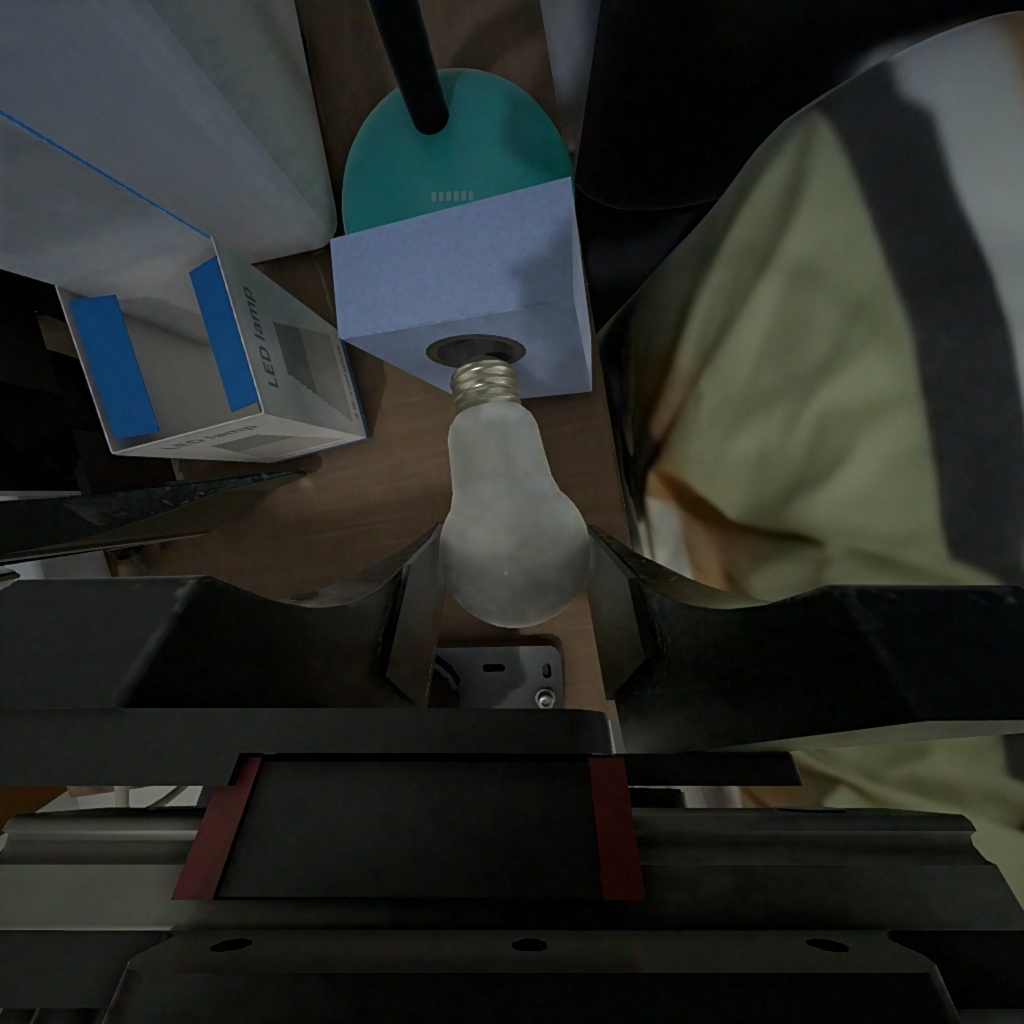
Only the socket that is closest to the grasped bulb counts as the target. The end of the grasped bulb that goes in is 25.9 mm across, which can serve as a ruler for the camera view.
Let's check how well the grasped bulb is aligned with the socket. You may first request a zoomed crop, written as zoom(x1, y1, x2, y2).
zoom(320, 290, 690, 660)
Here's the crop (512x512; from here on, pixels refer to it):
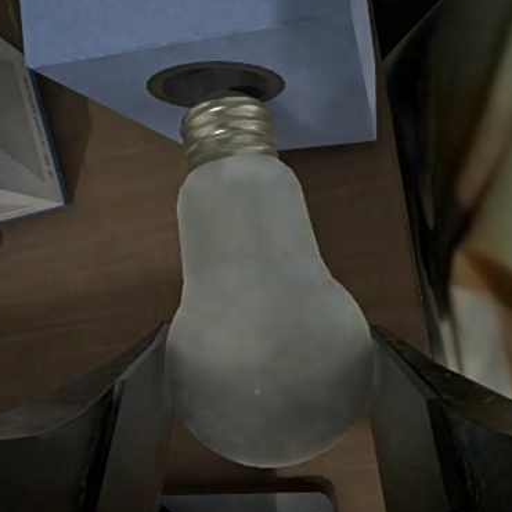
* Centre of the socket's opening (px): (216,88)
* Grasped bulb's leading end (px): (220,97)
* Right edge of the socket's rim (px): (271,87)
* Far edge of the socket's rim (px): (217,105)
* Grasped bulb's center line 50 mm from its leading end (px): (252,271)
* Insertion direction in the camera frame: [-0.04, -0.99, -0.10]
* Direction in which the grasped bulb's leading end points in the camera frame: [-0.18, -0.98, 0.02]
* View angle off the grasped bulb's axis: 65°
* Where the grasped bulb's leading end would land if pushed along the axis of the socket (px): (219,90)
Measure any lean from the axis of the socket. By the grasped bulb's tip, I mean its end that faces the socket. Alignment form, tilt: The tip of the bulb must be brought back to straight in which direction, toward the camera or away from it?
The tip must be brought back 8° toward the camera.
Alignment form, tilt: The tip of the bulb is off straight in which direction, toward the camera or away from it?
The tip is off straight by 8° away from the camera.
